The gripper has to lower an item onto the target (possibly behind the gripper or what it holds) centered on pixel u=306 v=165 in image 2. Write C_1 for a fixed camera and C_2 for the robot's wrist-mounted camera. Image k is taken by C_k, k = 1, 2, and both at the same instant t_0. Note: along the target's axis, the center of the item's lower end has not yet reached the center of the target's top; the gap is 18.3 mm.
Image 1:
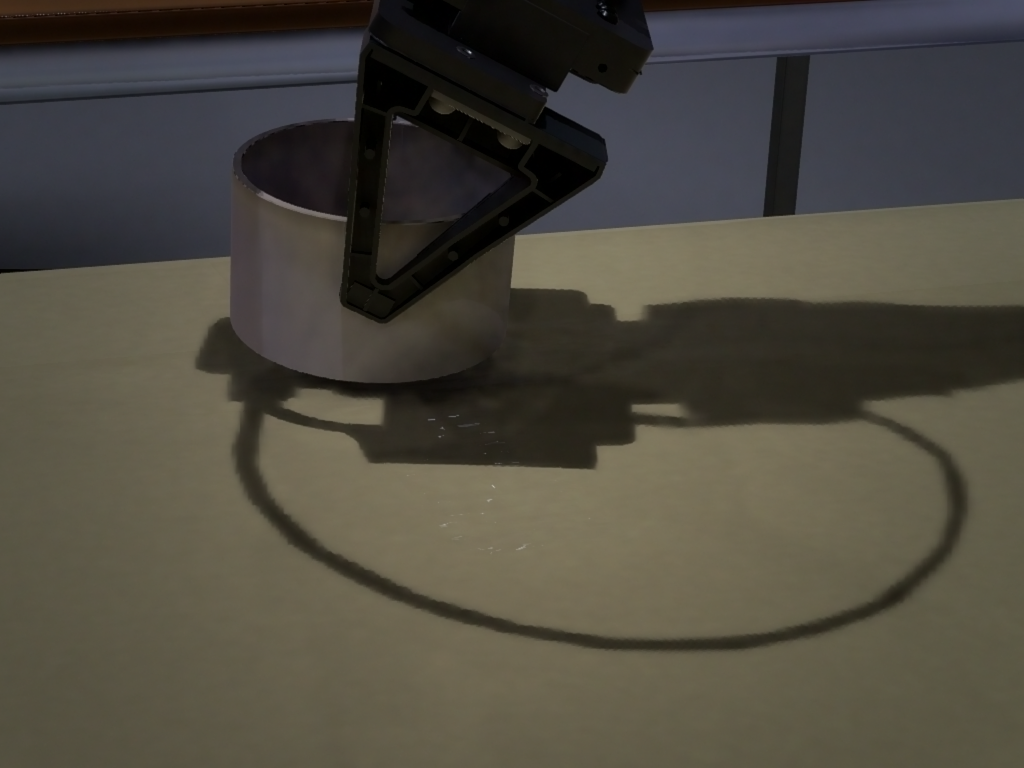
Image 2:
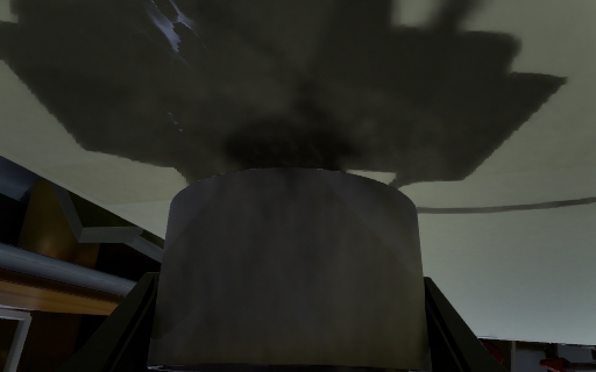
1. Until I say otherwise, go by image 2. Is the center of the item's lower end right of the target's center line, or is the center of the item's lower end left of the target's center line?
Left

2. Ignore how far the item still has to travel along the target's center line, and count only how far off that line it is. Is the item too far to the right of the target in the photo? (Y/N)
N

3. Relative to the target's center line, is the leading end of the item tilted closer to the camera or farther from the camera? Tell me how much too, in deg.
Farther, 3°

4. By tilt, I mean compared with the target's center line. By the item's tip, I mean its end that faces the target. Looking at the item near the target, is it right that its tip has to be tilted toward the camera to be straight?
Yes

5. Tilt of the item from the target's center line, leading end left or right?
Left

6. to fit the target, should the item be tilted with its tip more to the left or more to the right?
right

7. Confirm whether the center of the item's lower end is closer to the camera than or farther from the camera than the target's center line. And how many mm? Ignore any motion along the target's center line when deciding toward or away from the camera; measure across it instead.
Farther, 6.0 mm

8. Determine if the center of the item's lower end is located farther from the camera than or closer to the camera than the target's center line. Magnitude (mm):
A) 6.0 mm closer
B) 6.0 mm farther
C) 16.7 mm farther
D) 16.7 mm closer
B
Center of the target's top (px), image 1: [389, 378]
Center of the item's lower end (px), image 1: [369, 318]
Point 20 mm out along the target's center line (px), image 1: [389, 317]
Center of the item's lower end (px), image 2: [293, 220]
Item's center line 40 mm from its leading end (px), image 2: [290, 344]
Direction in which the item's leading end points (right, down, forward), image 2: [0.02, -0.91, 0.41]
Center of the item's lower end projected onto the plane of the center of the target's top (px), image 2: [297, 171]
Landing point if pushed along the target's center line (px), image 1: [369, 374]

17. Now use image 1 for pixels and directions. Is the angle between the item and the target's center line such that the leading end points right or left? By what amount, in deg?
Left, 3°

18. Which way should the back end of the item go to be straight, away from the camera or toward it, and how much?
Away from the camera, 3 degrees.
